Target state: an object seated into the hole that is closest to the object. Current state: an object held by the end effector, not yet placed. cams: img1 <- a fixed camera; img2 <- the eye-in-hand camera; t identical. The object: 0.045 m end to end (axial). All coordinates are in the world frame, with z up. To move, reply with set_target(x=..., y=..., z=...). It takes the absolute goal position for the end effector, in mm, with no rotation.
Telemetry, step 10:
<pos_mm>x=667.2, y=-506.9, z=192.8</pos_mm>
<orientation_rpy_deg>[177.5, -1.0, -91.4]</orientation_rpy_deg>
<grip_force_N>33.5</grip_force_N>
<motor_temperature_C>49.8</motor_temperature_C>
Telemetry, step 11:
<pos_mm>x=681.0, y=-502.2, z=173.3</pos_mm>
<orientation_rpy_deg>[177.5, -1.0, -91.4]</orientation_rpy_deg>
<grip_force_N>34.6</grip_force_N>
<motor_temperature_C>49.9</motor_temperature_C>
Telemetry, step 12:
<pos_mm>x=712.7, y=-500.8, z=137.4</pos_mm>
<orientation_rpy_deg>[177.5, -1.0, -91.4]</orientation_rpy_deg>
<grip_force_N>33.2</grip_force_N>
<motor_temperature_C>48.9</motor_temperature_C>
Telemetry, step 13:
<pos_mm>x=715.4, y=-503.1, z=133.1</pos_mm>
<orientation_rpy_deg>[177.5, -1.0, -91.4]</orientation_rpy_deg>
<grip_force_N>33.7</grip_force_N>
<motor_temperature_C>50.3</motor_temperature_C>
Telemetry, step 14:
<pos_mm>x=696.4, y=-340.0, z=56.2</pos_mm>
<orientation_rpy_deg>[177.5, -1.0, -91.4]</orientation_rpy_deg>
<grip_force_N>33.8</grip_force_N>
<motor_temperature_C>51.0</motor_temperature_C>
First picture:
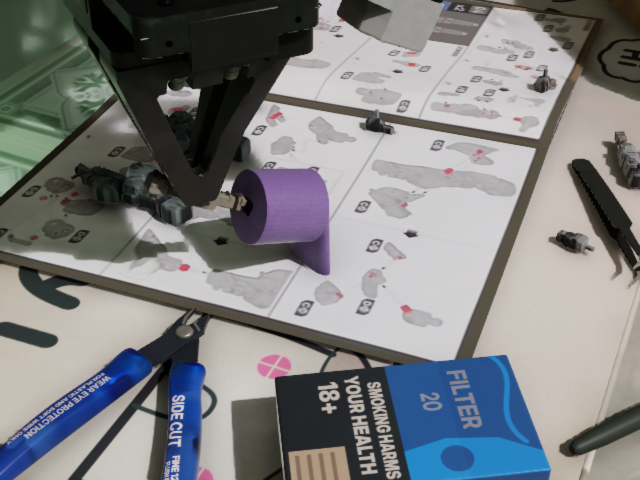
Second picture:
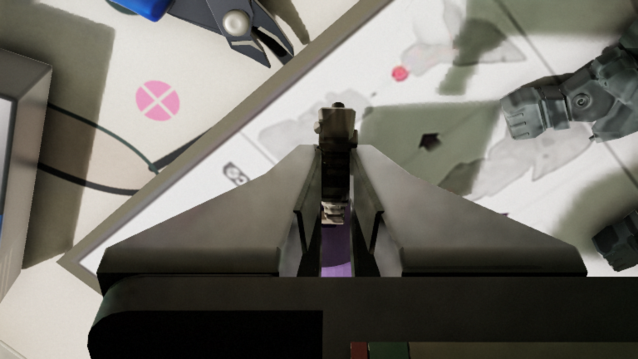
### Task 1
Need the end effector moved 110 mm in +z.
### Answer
set_target(x=696.4, y=-340.0, z=166.2)
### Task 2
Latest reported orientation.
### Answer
[177.5, -1.0, -91.4]
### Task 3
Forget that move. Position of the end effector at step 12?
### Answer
x=712.7, y=-500.8, z=137.4
